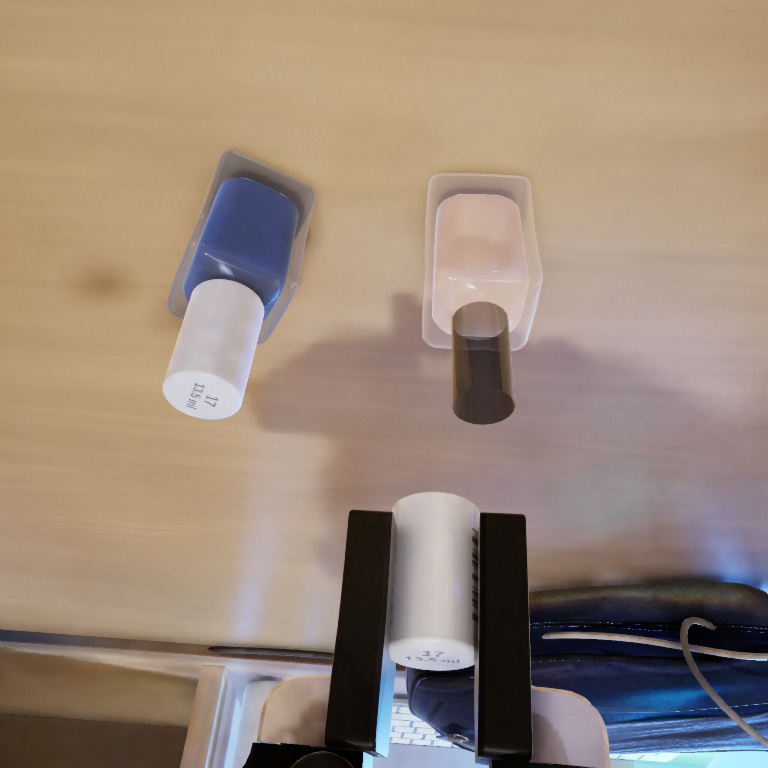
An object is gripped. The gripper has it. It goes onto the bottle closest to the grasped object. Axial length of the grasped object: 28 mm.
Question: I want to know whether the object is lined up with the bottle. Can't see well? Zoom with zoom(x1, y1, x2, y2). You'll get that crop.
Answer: zoom(250, 280, 610, 640)
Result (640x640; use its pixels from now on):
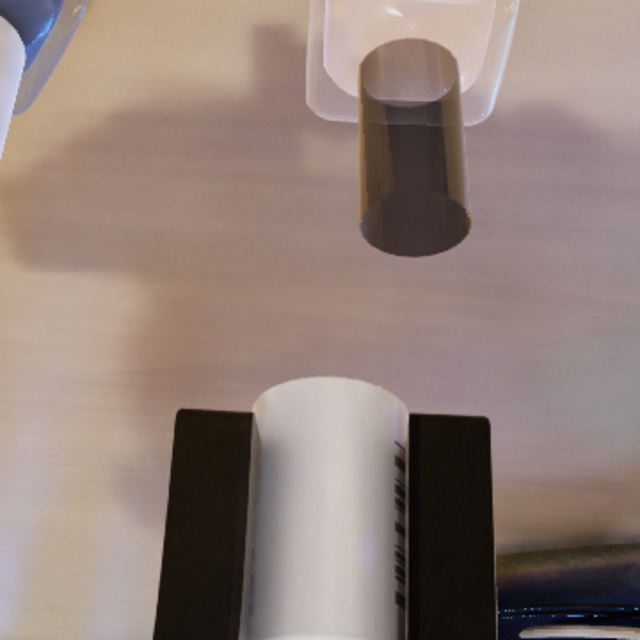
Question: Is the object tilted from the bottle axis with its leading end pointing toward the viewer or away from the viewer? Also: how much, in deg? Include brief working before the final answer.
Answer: If it were straight, the object would be seen about 62° from end-on
It's seen about 62° from end-on
Its rear end leans 62 - 62 = 0°
Answer: 0 degrees
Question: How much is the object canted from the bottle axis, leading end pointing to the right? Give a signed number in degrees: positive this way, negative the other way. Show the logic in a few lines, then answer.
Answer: Leading end at [329, 414]
20 mm back along its center line: [326, 593]
If it were straight, that would be at [328, 594]
The difference has a component of 1.9 px to the left
At about 10.0 px/mm, that's 1.9 / 10.0 = 0.2 mm
Its rear end leans asin(0.2 / 20) = 1° that way, so its leading end points to the right
Answer: 1
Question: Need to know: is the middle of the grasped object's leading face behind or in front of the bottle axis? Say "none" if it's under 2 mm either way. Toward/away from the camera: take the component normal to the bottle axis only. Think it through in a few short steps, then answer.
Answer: Leading end at [329, 414], bottle at [414, 225]
Gap along the axis ≈ 22.4 mm
Pushed straight on, it lands at [331, 249]
Its miss has a component of 22.5 px away from the viewer
Scale that way ≈ 4.9 px/mm
Offset = 22.5 / 4.9 = 4.6 mm
Answer: behind
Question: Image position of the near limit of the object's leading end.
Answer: [326, 375]
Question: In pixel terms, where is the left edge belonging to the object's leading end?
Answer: [252, 413]
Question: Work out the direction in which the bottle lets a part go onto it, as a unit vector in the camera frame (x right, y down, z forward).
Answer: [0.06, -0.78, 0.62]
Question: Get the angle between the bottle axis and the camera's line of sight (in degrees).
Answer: 53 degrees
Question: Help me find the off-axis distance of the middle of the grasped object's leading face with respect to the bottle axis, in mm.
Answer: 11.0 mm
